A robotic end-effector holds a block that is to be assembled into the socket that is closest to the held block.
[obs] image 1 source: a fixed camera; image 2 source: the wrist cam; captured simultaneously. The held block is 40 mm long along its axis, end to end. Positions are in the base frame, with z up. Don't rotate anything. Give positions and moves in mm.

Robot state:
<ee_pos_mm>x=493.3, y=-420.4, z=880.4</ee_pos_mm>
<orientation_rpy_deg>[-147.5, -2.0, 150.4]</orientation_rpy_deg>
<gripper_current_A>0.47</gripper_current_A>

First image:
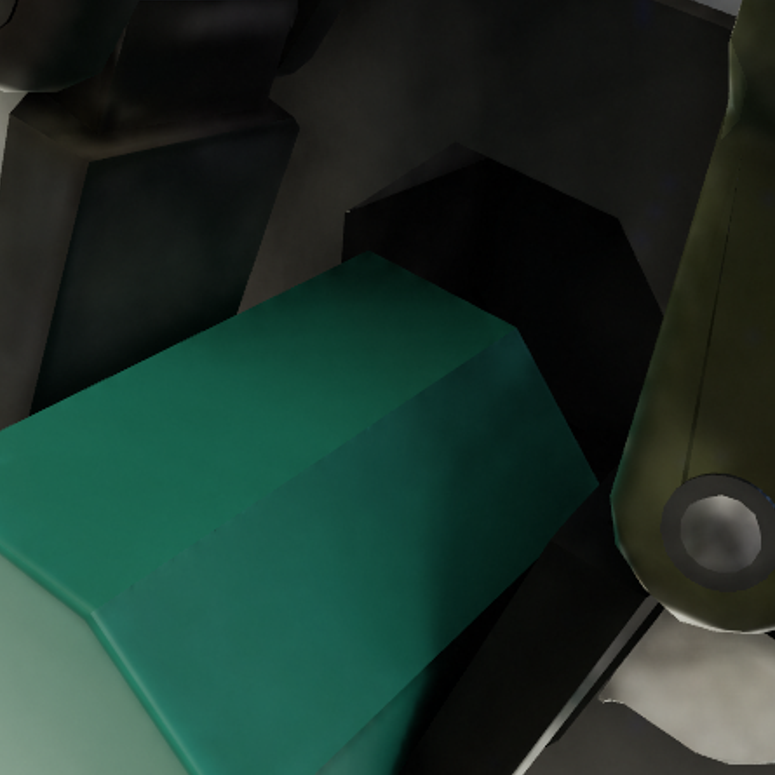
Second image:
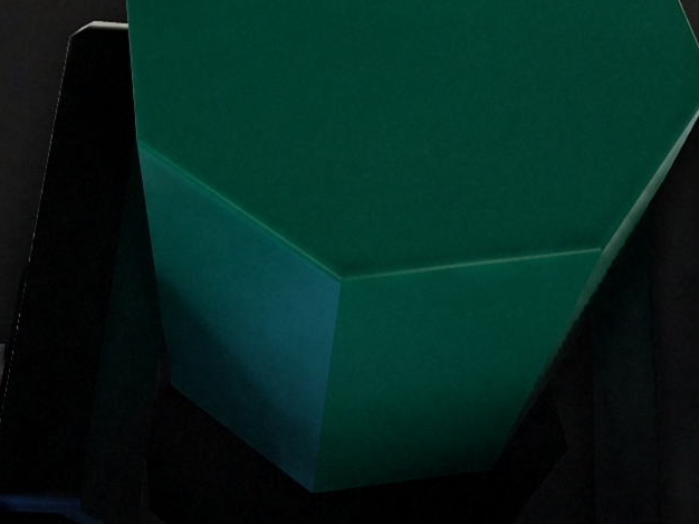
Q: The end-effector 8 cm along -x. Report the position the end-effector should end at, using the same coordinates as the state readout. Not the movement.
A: x=413.3, y=-420.4, z=880.4
